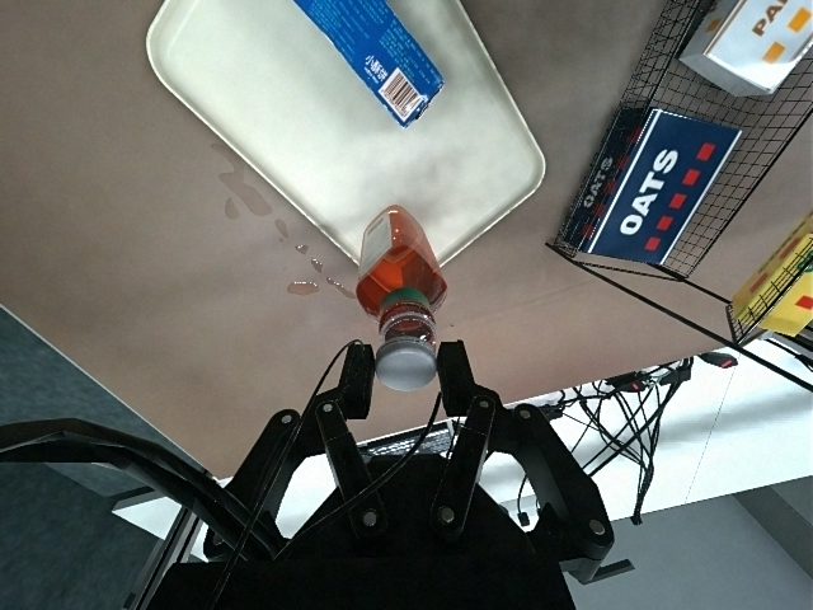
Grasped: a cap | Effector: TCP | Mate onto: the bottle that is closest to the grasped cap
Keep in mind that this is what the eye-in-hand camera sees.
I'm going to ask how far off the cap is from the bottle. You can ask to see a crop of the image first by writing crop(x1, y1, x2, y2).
crop(350, 270, 480, 400)
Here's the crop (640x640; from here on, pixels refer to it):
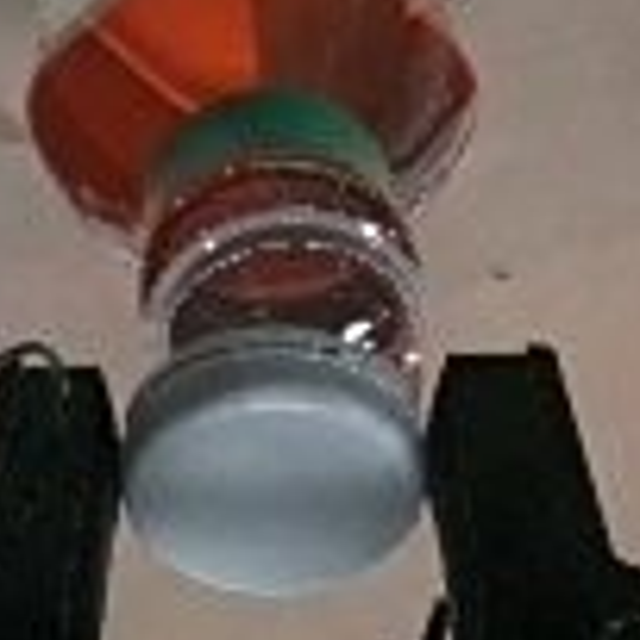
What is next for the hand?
Tilt the cap's rear end 4° right and 3° towards the camera, pivoting on its leading end. Move the cap 3.7 mm right and 1.8 mm towards the camera. Then guide it straight on.
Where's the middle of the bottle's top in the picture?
[295, 393]
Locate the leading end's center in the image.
[273, 436]
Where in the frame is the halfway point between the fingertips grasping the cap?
[272, 396]
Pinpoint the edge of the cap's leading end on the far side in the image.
[287, 535]
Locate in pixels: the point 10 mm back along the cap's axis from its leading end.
[274, 492]
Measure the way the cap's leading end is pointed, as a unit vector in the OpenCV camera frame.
[-0.01, -0.58, 0.81]
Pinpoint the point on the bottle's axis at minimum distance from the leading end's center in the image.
[299, 422]
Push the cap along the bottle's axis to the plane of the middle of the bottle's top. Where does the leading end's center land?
[269, 407]
